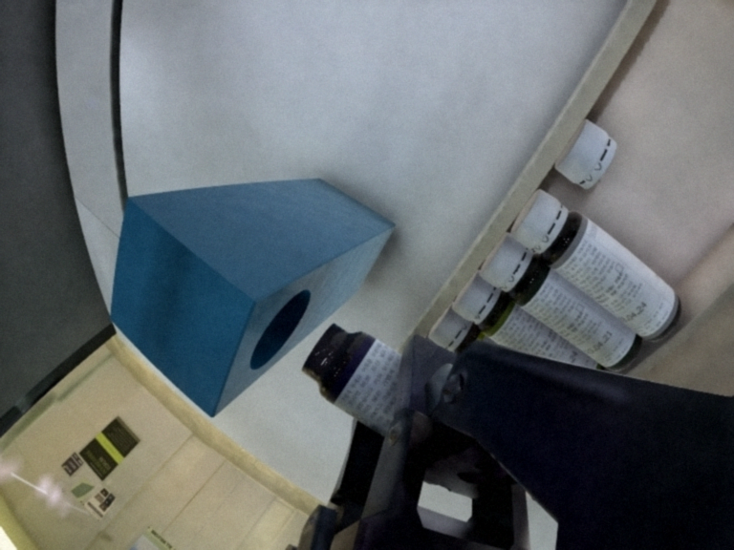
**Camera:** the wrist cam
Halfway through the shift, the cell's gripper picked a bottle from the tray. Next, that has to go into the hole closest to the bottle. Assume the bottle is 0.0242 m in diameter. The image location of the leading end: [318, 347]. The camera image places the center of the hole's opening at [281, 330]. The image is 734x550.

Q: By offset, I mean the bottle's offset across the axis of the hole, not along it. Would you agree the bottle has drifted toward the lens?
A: No
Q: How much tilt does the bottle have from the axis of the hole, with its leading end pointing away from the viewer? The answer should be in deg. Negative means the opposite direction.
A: -0.9
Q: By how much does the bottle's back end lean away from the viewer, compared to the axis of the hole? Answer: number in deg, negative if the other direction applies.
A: 0.9
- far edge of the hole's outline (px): [290, 336]
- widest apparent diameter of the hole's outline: 98 px
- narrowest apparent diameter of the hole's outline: 24 px
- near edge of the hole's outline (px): [270, 322]
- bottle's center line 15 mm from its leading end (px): [359, 374]
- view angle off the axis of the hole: 76.1 deg
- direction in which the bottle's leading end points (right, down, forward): [-0.84, -0.53, 0.11]
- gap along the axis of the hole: 10 mm
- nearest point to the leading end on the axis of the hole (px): [309, 351]
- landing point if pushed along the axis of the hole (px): [291, 328]
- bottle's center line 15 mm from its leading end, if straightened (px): [358, 375]
